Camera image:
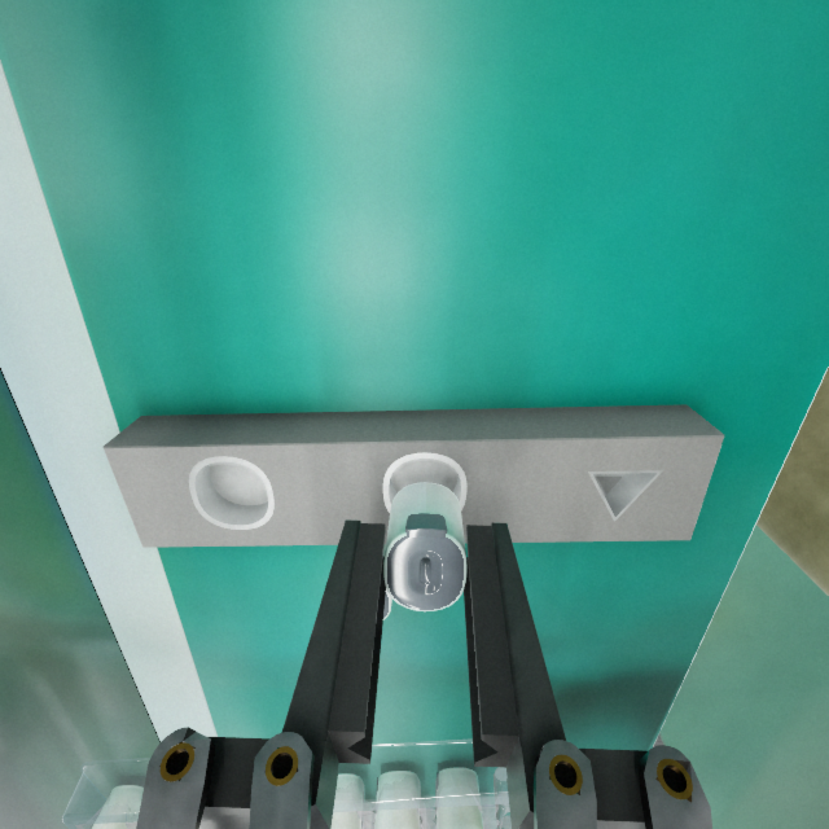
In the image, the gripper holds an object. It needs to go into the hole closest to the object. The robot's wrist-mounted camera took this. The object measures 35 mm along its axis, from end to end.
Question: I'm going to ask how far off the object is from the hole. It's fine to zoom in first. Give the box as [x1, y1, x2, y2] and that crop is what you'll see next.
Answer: [280, 420, 550, 690]
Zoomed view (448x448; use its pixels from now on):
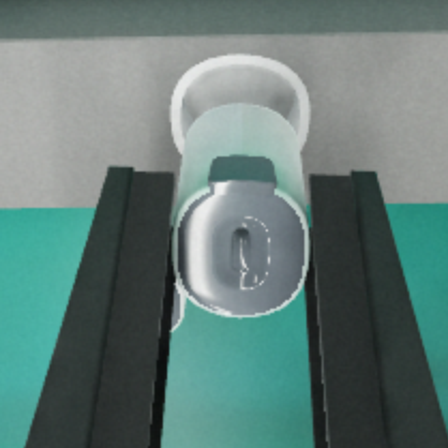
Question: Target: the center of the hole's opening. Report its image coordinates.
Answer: (240, 119)
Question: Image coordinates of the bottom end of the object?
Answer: (241, 163)
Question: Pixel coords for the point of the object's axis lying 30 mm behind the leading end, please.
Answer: (240, 237)
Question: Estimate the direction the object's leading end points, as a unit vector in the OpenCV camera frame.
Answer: [0.03, -0.25, 0.97]
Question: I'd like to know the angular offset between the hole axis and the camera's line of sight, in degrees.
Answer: 37°
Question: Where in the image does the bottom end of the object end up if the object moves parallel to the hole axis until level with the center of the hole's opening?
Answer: (240, 135)
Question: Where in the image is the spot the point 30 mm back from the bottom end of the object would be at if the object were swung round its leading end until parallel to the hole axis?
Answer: (242, 264)
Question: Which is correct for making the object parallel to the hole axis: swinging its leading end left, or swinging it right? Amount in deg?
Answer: left, 1°
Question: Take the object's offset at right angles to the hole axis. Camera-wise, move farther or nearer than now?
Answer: Nearer
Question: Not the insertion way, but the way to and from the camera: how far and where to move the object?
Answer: 4.9 mm closer to the camera
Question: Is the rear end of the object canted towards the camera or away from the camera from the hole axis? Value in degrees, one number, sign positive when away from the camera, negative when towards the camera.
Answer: -12
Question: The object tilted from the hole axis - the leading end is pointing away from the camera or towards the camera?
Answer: away
